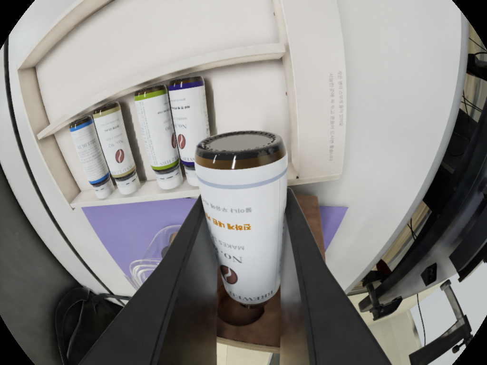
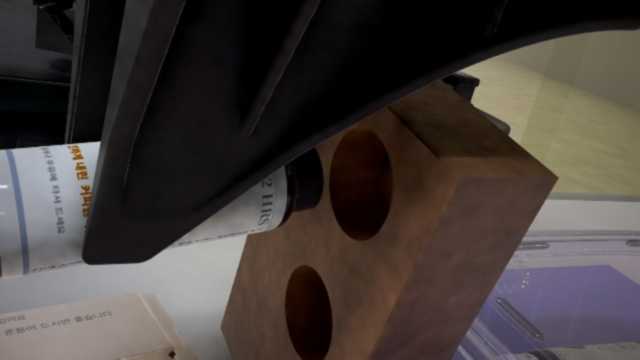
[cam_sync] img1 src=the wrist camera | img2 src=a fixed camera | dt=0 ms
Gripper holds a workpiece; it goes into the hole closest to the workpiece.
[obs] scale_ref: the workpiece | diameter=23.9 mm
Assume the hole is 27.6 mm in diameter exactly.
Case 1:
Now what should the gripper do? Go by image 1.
Tilt the workpiece's back end 3° to the right and 6° toward the viewer, pivoting on its leading end. Shift the workpiece 6.8 mm to the left. Then guide it straight in.
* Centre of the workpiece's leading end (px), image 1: [253, 292]
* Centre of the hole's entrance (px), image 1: [239, 301]
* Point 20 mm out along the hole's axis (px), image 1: [237, 285]
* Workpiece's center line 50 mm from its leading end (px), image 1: [245, 206]
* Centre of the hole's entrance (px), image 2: [358, 184]
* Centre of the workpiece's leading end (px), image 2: [304, 173]
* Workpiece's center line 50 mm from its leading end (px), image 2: [87, 202]
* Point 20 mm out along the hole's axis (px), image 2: [284, 184]
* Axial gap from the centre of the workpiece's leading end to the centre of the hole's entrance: 11.4 mm
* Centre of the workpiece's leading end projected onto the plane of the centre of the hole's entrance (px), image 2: [344, 174]
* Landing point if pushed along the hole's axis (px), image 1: [252, 301]
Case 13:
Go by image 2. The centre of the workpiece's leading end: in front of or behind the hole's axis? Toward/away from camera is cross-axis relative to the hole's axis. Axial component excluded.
Behind
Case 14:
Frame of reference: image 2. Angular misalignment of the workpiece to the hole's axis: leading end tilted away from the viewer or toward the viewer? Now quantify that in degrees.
Away, 1°
